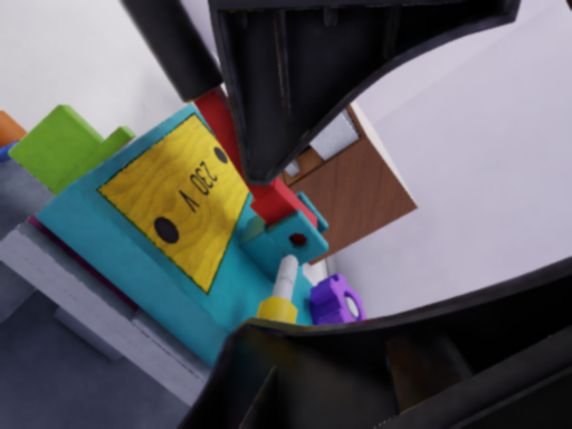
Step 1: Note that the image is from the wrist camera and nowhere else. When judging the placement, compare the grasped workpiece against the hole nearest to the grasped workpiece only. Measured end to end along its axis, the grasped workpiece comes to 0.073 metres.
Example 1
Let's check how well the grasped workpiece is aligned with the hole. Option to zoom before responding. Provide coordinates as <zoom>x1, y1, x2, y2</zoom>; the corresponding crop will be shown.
<zoom>260, 190, 380, 310</zoom>
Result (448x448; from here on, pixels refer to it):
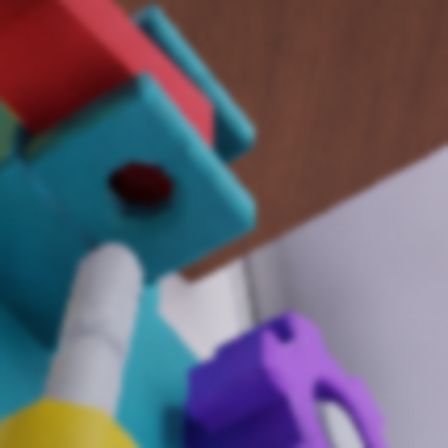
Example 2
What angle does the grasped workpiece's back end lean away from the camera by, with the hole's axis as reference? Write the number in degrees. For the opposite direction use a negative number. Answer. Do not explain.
2
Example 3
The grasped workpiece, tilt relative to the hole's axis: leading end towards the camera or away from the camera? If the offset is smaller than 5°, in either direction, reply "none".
none
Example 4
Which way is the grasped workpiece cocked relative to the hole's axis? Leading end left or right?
Right
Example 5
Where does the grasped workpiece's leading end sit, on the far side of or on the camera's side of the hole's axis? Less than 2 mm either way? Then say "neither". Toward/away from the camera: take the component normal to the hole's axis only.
Camera's side
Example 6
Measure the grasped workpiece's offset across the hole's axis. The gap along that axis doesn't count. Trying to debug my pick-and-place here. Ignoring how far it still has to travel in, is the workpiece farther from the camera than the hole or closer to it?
Closer
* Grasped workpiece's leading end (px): [114, 258]
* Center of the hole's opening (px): [139, 196]
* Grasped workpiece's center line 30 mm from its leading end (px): [74, 424]
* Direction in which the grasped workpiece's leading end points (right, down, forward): [0.16, -0.50, 0.85]
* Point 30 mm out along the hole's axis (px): [122, 330]
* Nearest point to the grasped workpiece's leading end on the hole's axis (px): [128, 281]
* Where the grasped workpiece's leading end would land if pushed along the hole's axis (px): [127, 175]
